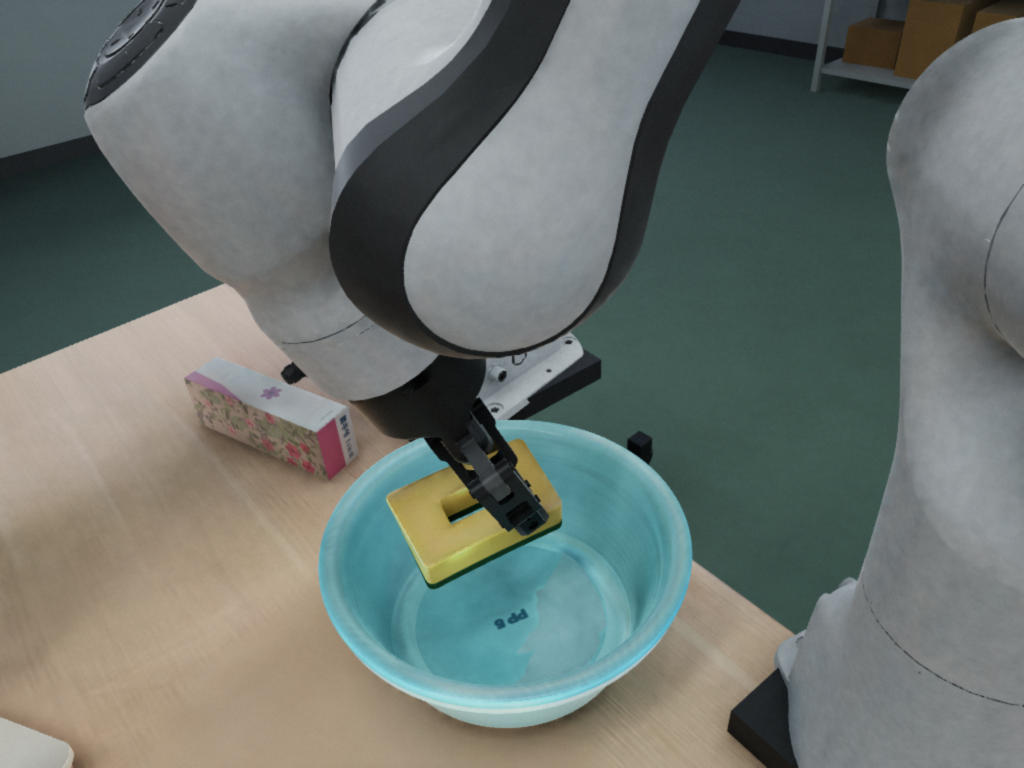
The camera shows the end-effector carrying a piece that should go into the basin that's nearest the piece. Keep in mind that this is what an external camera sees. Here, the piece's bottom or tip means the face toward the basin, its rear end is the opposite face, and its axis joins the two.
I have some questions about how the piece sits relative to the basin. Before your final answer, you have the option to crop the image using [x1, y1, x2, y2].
[150, 188, 730, 768]
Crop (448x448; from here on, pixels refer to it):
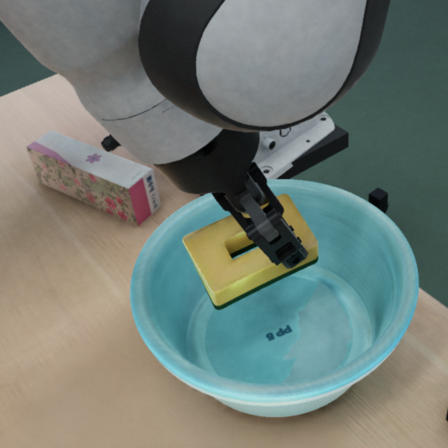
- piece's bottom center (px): (254, 258)
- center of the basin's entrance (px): (274, 275)
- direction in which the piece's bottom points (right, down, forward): [0.10, 0.70, 0.70]
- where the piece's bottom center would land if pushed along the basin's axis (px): (254, 266)
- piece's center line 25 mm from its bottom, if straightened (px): (251, 237)
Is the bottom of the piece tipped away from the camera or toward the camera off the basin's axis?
away
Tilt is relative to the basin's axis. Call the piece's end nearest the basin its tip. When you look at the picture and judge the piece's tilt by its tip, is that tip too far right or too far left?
The tip is too far right.
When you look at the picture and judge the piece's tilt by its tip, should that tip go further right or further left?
The tip should go further left.
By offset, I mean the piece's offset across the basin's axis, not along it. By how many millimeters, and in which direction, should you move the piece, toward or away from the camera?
12.8 mm toward the camera
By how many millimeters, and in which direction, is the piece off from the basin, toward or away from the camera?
12.8 mm away from the camera
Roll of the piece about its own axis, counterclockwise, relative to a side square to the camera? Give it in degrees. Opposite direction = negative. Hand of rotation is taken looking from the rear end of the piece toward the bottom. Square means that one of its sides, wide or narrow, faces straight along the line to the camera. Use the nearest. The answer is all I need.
15
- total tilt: 9 deg
